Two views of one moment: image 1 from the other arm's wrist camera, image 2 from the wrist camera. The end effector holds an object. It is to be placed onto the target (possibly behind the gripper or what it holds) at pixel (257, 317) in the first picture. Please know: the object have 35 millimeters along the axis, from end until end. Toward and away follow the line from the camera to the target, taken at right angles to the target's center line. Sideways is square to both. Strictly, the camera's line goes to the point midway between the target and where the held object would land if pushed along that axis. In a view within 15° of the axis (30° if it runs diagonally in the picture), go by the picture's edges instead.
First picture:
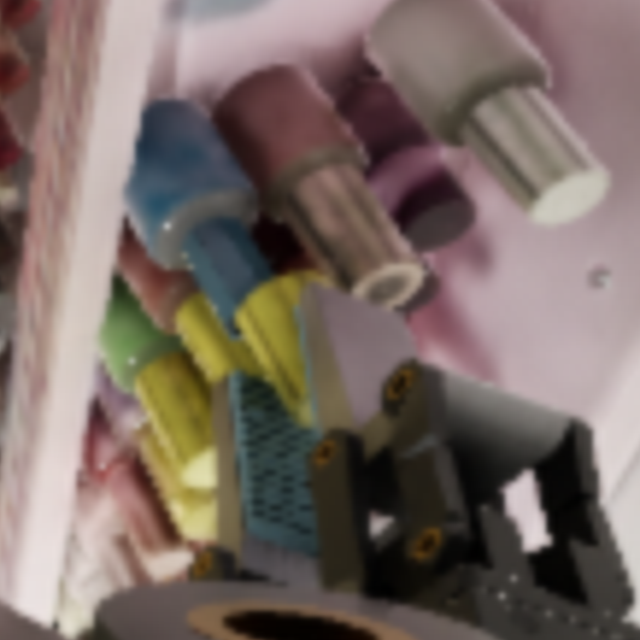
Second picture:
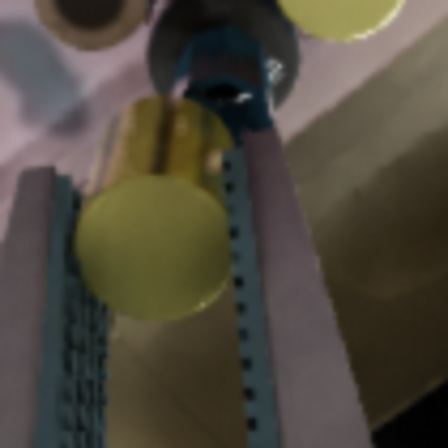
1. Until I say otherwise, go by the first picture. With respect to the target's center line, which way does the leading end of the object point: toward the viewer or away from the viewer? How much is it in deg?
1° toward
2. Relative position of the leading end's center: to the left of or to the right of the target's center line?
right
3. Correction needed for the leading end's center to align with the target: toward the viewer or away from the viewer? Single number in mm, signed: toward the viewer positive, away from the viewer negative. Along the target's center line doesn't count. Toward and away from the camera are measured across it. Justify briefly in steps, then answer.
The first picture: leading end at (281, 302), target at (257, 317)
The second picture: leading end at (165, 160), target at (222, 124)
Let g be the gap along the axis, d the offset away from the first picture's camera, and s the offset to the right in the first picture
s ≈ 6.0 mm
In the first picture it looks -0.5 mm out along the axis: 0.78 g + 0.62 d = -0.5
In the second picture it looks 5.7 mm out along the axis: 0.31 g - 0.88 d - 0.36 s = 5.7
Solving: g = 5.0 mm, d = -7.2 mm
So: -7.2
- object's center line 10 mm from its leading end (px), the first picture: (297, 329)
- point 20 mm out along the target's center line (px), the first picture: (289, 369)
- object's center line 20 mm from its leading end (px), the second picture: (160, 207)
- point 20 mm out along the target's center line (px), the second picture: (221, 168)
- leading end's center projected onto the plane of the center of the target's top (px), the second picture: (167, 149)
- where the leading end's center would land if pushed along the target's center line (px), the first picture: (273, 289)
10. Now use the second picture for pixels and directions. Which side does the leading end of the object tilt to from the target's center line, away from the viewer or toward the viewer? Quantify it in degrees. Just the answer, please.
1° away
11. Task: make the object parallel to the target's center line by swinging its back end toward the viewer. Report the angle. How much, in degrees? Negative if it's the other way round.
-1
